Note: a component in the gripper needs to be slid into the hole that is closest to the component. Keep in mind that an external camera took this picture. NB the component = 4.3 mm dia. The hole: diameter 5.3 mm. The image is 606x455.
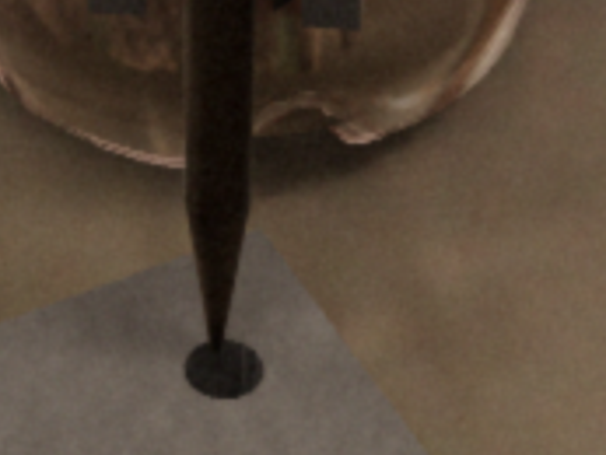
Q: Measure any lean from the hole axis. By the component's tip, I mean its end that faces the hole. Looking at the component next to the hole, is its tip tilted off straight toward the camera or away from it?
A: Its tip is tilted off away from the camera.
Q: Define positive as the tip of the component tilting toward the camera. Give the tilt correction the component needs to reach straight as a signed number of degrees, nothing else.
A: 5
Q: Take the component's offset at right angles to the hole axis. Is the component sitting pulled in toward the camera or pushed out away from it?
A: Pushed out away from the camera, 1.6 mm.
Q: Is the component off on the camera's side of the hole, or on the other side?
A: the other side
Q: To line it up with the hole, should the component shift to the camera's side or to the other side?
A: the camera's side
